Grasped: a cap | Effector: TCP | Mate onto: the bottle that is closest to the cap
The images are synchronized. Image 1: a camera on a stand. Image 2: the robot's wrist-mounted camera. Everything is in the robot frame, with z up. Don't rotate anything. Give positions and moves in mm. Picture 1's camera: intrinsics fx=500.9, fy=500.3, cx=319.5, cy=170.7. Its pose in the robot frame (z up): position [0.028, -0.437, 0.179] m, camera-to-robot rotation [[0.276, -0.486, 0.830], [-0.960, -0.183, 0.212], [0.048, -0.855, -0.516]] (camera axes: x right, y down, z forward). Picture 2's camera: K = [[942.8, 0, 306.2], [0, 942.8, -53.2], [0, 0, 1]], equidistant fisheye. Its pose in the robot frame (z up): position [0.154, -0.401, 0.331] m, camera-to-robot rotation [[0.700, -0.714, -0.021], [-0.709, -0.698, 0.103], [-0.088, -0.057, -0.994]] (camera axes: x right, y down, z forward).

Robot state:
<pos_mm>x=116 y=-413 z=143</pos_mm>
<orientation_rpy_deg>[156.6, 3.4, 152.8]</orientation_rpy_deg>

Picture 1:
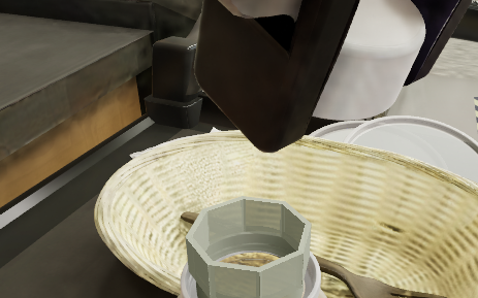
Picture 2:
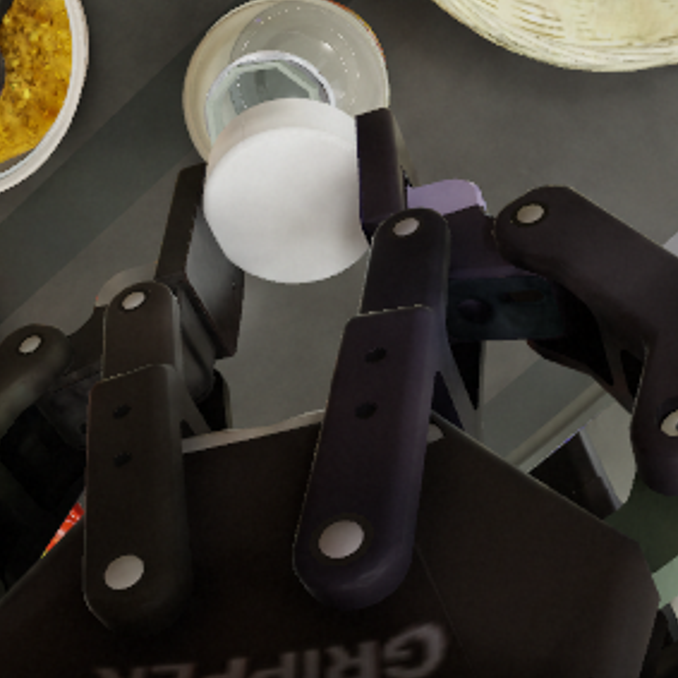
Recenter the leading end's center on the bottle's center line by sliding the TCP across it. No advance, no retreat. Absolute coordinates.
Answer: x=112 y=-401 z=143

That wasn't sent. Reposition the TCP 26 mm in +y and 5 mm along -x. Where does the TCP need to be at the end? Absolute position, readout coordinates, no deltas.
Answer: x=111 y=-387 z=143
